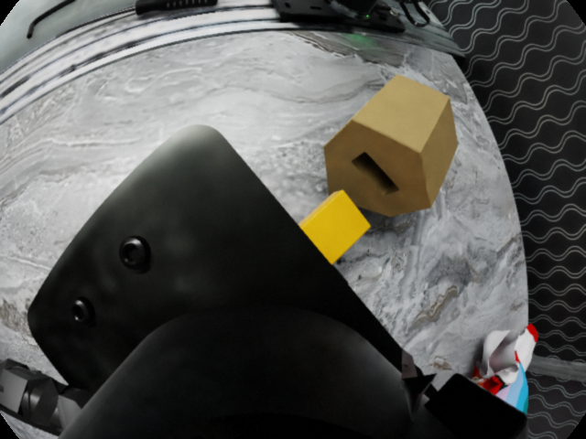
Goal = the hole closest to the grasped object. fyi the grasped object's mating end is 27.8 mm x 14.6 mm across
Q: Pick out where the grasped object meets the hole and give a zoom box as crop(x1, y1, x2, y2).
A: crop(270, 110, 450, 290)
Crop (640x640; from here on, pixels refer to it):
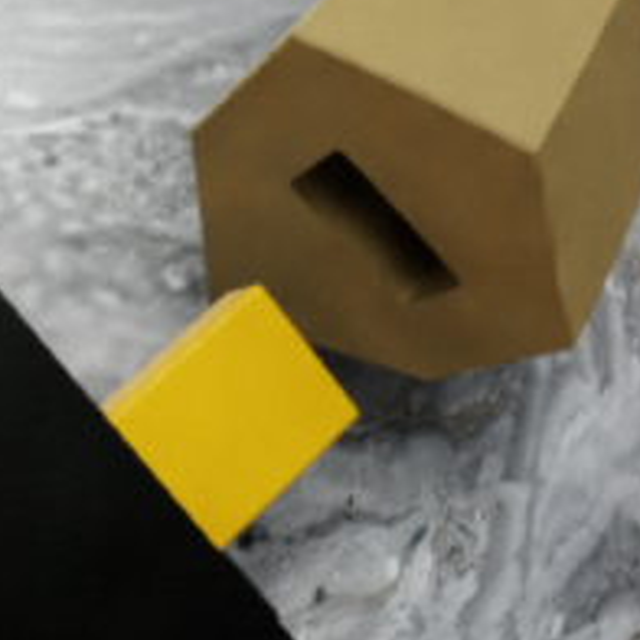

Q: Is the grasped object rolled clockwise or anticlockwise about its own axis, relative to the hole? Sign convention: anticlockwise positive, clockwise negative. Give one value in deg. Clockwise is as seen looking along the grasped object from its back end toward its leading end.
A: -1

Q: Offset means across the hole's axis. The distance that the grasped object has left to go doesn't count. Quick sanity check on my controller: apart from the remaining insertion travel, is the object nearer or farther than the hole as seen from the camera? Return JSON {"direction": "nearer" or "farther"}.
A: {"direction": "farther"}

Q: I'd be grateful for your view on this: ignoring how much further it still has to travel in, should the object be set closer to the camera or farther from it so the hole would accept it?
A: closer

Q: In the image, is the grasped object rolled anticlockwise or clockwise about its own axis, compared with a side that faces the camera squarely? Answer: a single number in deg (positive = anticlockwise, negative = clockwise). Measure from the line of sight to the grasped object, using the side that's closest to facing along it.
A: -15

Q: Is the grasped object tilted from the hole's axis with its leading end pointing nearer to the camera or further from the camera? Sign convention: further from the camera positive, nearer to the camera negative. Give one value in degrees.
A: -7

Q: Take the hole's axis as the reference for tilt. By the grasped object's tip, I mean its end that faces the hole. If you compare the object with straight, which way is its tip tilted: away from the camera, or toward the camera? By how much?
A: Toward the camera, 7 degrees

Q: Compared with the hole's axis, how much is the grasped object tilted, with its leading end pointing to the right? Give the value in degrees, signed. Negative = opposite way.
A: 9

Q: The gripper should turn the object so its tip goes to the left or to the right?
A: So the tip goes to the left.
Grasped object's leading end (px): (294, 351)
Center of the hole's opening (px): (374, 232)
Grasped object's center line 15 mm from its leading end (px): (230, 411)
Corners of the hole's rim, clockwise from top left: (286, 183), (338, 148), (464, 285), (403, 306)
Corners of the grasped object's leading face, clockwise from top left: (227, 291), (260, 280), (363, 414), (323, 412)
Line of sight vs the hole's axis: 53°
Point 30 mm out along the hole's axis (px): (273, 368)
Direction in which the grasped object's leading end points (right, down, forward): [0.74, -0.66, 0.14]
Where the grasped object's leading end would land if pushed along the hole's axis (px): (345, 281)
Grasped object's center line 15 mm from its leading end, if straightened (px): (244, 417)
